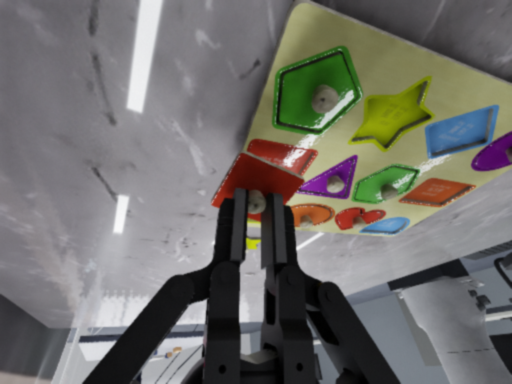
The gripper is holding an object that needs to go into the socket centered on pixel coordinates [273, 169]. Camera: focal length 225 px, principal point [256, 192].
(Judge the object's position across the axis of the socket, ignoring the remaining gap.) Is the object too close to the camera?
Yes.
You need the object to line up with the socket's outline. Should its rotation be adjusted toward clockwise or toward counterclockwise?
It should be adjusted toward counterclockwise.
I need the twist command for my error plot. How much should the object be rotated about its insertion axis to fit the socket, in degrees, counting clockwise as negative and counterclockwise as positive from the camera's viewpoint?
12.5°
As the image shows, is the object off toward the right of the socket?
No
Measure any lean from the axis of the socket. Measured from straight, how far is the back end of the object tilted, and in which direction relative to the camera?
12.7°, toward the camera
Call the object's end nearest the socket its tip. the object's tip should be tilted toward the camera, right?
yes
